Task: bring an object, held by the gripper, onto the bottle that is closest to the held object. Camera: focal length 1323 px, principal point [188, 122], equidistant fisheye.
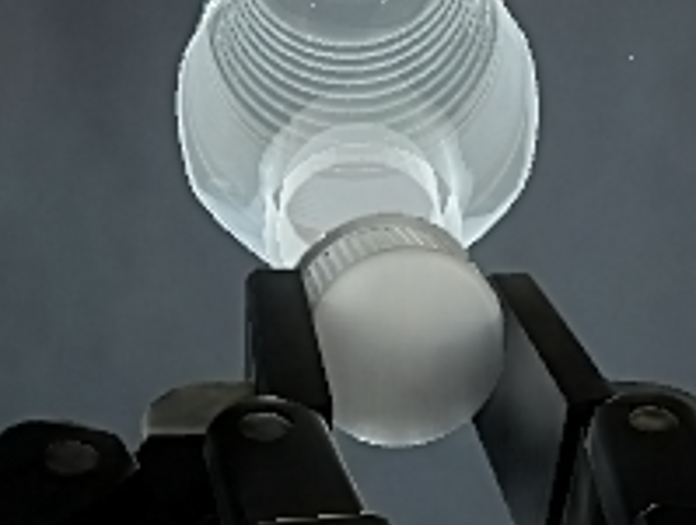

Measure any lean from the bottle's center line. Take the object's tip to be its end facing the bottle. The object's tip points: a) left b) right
a
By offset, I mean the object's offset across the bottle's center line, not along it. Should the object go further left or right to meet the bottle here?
left
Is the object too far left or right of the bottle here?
right
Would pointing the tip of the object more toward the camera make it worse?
No
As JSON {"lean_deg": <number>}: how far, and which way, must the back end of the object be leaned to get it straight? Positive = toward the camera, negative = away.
{"lean_deg": -13}
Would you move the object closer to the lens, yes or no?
Yes
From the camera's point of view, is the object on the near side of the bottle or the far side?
The far side.
